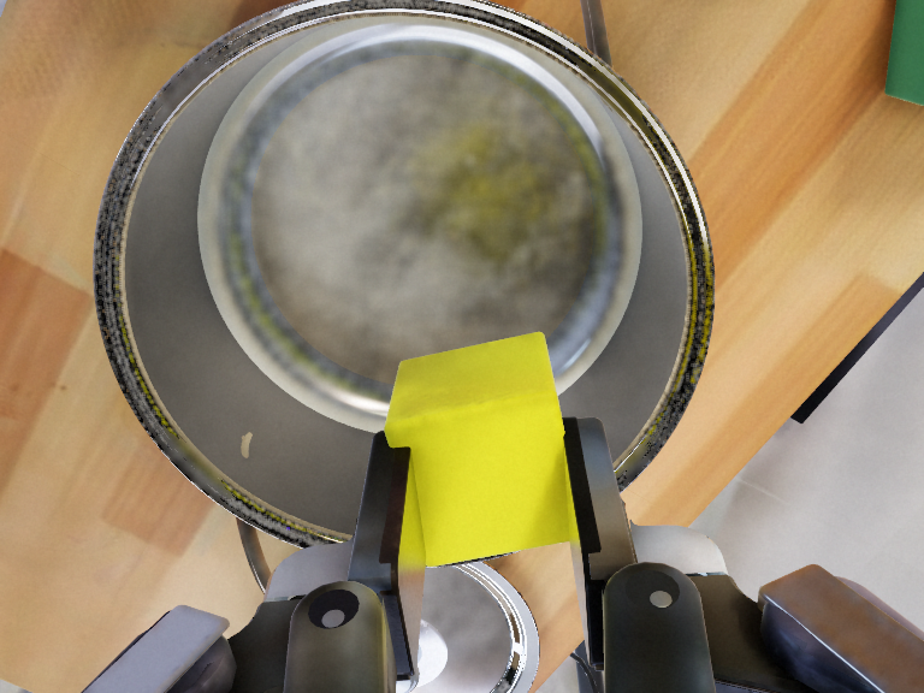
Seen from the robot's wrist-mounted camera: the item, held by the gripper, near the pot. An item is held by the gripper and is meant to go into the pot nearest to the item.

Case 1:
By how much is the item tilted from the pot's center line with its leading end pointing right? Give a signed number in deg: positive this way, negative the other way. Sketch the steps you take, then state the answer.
Leading end at (486, 409)
20 mm back along its center line: (487, 458)
If it were straight, that would be at (487, 463)
The difference has a component of 0.9 px left
At about 5.55 px/mm, that's 0.9 / 5.55 = 0.2 mm
Its tail end leans asin(0.2 / 20) = 1° that way, so its leading end points right
=> 1
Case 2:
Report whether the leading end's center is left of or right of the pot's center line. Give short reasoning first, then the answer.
Leading end at (486, 409), pot at (405, 319)
Gap along the axis ≈ 13.7 mm
Pushed straight in, it lands at (485, 379)
Its miss has a component of 85.0 px right
Scale that way ≈ 4.67 px/mm
Offset = 85.0 / 4.67 = 18.2 mm
=> right
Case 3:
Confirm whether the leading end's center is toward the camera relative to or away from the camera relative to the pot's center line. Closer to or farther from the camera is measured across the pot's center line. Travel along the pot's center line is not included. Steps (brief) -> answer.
Leading end at (486, 409), pot at (405, 319)
Gap along the axis ≈ 13.7 mm
Pushed straight in, it lands at (485, 379)
Its miss has a component of 53.3 px away from the camera
Scale that way ≈ 4.23 px/mm
Offset = 53.3 / 4.23 = 12.6 mm
=> away
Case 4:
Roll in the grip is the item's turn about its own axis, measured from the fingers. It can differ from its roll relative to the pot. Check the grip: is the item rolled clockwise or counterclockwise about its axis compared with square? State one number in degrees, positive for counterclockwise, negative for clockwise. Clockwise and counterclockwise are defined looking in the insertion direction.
8
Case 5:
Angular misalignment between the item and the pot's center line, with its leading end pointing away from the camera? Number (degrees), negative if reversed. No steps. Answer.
3
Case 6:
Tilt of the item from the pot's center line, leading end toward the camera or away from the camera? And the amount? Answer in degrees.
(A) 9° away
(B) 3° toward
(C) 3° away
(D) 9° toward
C
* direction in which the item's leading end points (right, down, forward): [0.02, -0.37, 0.93]
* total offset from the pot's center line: 22.1 mm
